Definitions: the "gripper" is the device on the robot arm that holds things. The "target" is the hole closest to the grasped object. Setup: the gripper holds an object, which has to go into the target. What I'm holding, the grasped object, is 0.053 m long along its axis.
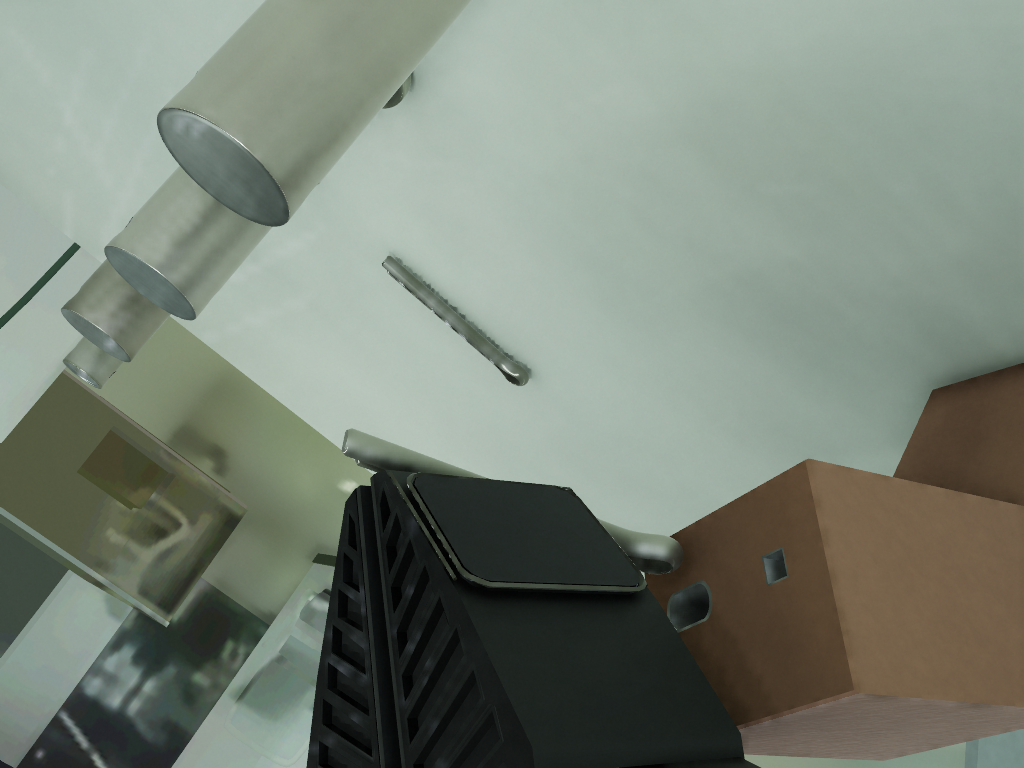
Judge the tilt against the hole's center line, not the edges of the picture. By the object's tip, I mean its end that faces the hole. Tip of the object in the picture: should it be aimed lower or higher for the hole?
higher
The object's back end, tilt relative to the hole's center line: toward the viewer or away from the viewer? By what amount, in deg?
1° away
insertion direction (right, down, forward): [0.87, 0.20, 0.45]
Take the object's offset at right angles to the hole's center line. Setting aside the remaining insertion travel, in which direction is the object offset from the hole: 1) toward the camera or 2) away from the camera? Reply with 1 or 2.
2
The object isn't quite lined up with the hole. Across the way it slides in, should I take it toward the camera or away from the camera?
toward
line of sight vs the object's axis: 54°
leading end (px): (677, 562)
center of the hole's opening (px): (689, 606)
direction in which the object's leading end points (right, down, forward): [0.85, 0.35, 0.40]
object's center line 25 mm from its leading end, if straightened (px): (528, 540)
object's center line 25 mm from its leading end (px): (532, 510)
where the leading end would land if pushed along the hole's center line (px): (688, 564)
